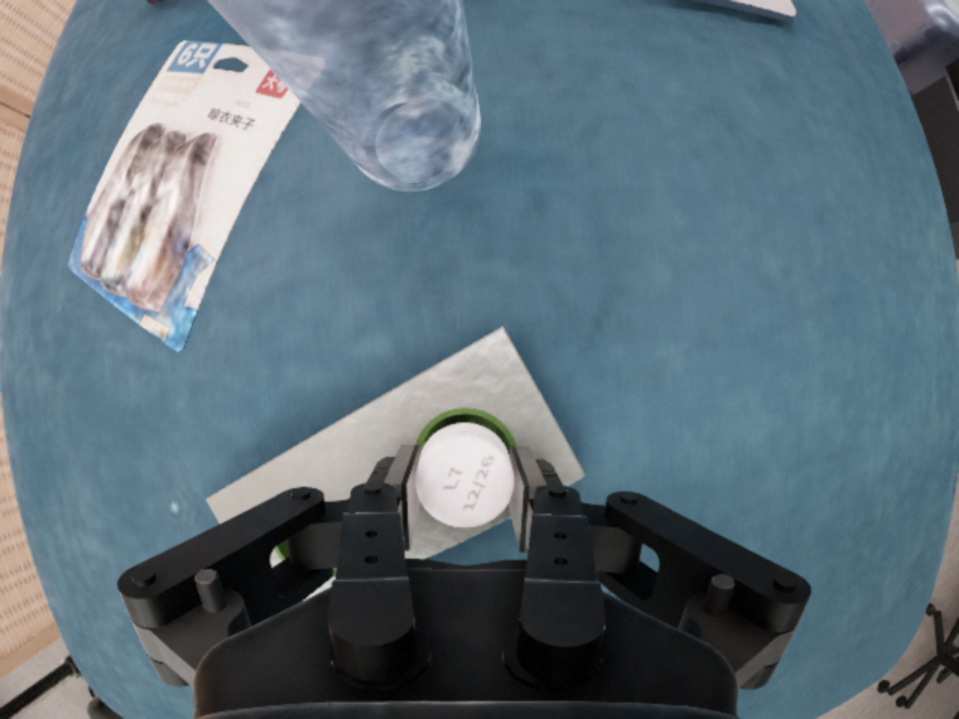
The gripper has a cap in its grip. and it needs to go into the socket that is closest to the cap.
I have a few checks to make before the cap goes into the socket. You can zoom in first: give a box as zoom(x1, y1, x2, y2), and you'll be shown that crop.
zoom(380, 390, 530, 540)
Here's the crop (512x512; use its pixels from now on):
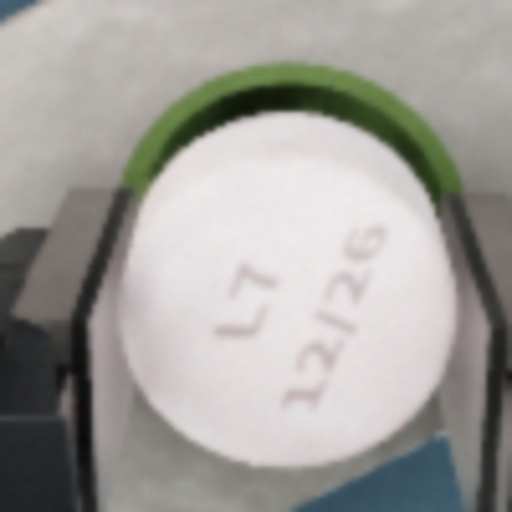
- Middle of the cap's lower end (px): (287, 261)
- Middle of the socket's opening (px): (290, 238)
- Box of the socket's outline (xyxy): [133, 83, 449, 386]
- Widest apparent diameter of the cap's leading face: 310 px
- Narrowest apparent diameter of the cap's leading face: 288 px
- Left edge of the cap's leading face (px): (132, 261)
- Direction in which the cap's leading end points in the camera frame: [-0.05, -0.06, 1.00]
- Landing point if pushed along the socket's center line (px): (291, 242)
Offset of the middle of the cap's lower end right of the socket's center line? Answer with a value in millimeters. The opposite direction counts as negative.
0.1
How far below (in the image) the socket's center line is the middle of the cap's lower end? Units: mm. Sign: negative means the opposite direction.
0.4
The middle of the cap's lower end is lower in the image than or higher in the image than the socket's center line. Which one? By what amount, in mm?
0.4 mm lower
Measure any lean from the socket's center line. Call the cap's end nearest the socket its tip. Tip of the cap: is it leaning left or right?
Left.
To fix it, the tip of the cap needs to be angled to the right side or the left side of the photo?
It needs to be angled to the right side.
